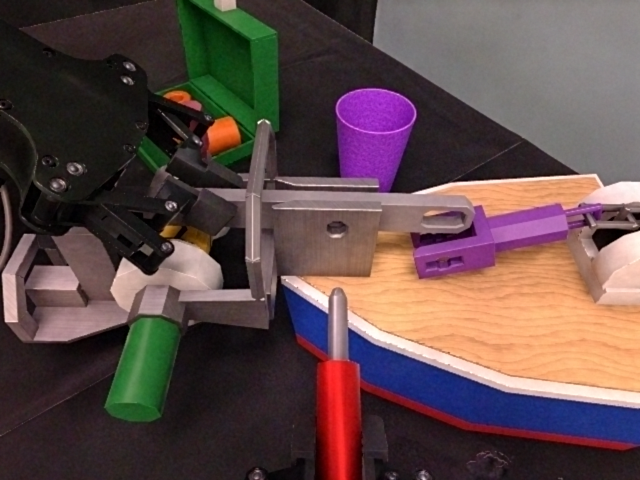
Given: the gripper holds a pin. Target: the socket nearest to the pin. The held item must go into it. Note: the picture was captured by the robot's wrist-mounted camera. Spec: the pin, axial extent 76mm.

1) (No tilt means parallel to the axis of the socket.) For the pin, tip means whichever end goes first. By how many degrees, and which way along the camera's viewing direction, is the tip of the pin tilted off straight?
9° toward the camera
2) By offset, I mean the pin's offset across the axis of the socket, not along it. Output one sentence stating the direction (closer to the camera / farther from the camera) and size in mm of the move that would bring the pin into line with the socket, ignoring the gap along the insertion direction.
Move it 3.0 mm closer to the camera.
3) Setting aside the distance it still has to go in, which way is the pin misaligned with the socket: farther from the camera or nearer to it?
Farther
